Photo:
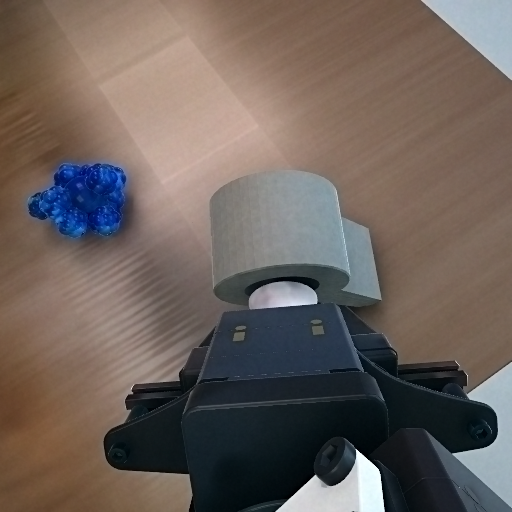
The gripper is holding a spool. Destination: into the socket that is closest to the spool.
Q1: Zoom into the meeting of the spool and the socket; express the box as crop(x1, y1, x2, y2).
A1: crop(220, 230, 360, 370)
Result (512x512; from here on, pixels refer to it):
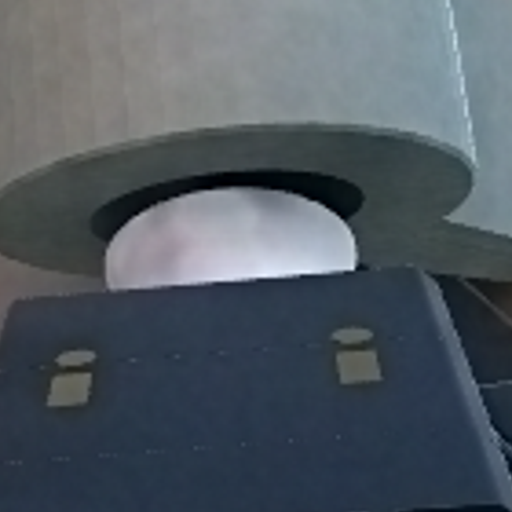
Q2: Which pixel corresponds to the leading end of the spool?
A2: (229, 257)
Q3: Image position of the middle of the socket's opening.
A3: (226, 214)
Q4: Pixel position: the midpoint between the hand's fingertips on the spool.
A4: (242, 414)
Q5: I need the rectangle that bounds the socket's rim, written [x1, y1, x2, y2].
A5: [89, 170, 364, 252]
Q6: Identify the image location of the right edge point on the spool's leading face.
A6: (355, 246)
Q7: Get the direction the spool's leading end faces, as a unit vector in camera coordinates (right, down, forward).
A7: [-0.03, -0.79, 0.62]
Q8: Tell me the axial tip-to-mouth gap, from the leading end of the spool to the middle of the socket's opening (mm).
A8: 5 mm
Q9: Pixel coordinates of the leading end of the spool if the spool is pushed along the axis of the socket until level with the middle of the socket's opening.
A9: (225, 220)
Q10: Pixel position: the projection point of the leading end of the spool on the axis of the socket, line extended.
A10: (230, 251)
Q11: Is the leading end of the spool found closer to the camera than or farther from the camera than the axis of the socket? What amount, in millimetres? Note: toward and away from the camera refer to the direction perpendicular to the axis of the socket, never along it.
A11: Farther, 3 mm
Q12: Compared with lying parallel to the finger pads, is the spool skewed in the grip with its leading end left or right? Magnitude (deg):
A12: Can't tell exactly from this view: probably between 20 degrees left and 27 degrees right. A closer look or another angle would help.
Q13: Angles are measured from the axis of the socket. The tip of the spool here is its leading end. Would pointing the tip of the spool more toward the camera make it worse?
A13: No
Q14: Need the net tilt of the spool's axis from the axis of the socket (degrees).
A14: 18 degrees
